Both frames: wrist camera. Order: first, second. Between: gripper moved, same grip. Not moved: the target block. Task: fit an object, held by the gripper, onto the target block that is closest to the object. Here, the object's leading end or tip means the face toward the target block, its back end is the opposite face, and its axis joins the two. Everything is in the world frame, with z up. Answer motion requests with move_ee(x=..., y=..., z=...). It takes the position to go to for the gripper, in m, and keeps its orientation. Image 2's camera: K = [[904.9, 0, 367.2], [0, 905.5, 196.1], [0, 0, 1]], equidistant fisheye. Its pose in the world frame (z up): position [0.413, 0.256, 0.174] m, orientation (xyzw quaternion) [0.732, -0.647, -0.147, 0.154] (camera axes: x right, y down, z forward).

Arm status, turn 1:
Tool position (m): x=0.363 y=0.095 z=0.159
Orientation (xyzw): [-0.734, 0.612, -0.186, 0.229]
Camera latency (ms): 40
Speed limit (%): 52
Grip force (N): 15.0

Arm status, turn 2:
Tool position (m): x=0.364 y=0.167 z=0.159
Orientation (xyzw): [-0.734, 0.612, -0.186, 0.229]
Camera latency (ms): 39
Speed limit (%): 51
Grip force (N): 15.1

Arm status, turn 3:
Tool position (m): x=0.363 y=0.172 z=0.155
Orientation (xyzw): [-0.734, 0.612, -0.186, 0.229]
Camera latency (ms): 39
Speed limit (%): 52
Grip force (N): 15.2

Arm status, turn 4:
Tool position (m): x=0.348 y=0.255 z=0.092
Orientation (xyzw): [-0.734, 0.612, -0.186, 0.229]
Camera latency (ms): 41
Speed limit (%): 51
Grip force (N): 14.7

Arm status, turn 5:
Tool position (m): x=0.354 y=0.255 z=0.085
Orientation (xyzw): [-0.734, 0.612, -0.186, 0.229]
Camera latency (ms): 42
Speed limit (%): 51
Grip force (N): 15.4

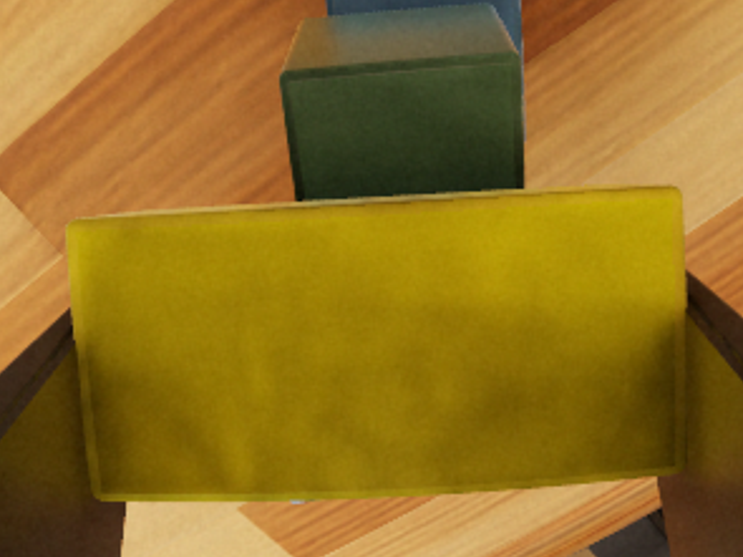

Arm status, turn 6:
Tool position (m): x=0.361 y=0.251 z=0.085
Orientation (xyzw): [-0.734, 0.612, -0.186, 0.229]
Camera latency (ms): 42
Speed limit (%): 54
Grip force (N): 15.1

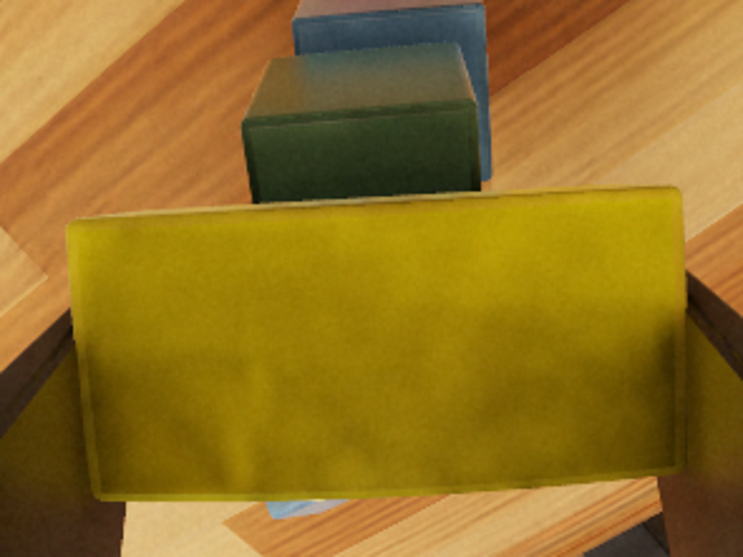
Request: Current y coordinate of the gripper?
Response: 0.251 m
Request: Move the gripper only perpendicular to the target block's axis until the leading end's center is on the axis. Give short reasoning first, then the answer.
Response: Now at x=0.361 y=0.251 z=0.085
Move by x=0.009 y=0.003 z=0.000
x: 0.361 + 0.009 = 0.370
y: 0.251 + 0.003 = 0.254
z: 0.085 + 0.000 = 0.085
=> move_ee(x=0.370, y=0.254, z=0.085)
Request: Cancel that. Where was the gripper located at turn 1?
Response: x=0.363 y=0.095 z=0.159
